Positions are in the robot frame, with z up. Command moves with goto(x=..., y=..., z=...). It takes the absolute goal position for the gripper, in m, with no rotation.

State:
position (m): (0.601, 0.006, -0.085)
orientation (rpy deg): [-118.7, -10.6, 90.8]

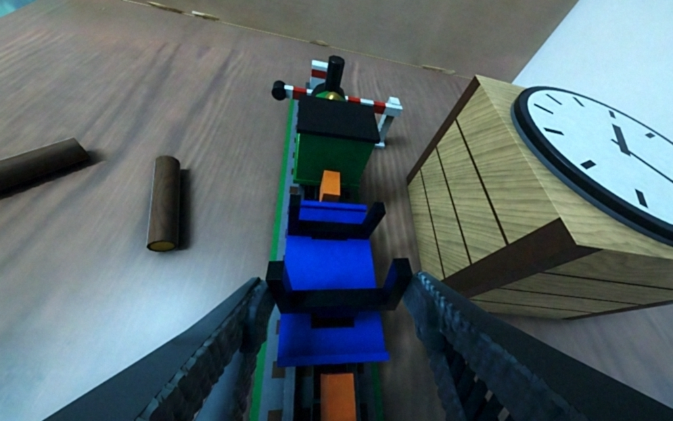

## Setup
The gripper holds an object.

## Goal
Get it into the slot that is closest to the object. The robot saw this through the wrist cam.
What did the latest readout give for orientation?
[-118.7, -10.6, 90.8]
